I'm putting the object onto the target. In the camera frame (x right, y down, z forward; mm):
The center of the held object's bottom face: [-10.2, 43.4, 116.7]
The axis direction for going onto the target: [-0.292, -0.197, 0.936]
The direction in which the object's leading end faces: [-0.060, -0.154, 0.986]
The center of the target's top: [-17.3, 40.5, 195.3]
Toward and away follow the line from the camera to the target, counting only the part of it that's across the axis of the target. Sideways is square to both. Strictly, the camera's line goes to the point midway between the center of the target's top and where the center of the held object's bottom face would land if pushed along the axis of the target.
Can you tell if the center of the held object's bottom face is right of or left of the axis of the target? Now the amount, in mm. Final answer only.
Left, 9.8 mm
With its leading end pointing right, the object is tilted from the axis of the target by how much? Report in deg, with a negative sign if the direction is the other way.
11
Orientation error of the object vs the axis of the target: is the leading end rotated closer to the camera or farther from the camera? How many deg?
Farther, 8°
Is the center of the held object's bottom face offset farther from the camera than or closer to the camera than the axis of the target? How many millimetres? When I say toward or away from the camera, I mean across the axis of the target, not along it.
Closer, 18.3 mm
